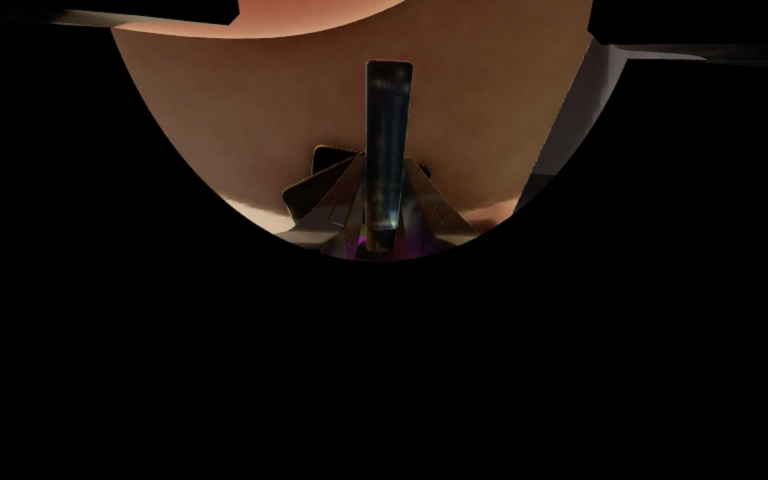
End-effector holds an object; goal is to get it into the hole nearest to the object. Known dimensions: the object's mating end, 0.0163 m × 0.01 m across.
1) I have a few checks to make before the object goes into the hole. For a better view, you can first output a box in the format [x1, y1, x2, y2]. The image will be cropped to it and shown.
[300, 140, 470, 310]
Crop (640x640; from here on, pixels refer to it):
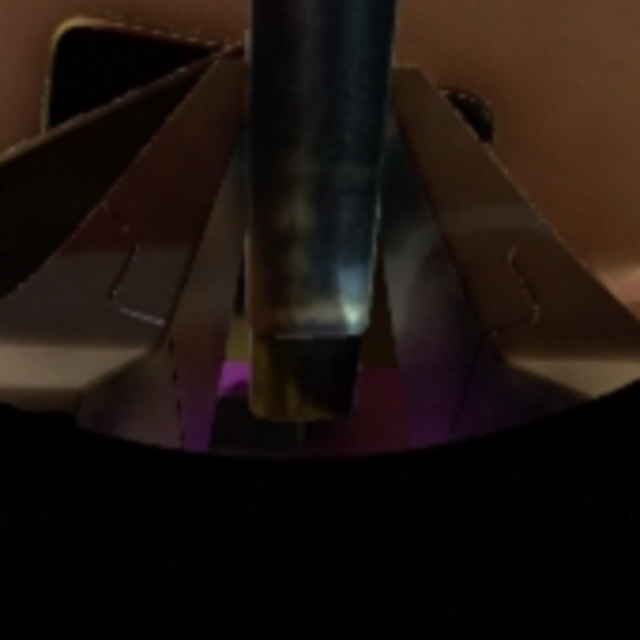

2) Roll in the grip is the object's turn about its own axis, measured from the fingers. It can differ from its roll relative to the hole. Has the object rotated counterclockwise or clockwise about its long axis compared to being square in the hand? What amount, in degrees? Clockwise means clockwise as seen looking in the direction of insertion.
3° counterclockwise

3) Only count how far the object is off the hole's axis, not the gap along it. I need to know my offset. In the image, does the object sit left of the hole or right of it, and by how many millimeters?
Right of it, 9 mm

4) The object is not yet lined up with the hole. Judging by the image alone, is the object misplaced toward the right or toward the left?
Toward the right

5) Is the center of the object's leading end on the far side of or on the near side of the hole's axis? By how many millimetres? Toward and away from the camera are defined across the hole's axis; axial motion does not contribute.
2 mm to the far side

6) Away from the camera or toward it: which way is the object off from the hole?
away
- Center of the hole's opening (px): (245, 423)
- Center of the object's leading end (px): (301, 403)
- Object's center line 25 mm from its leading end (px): (308, 266)
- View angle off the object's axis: 50°
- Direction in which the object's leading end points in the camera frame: [-0.05, 0.78, 0.62]
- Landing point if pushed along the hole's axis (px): (301, 415)
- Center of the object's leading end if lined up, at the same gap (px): (245, 411)
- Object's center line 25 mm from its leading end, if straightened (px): (307, 269)
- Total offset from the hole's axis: 9 mm
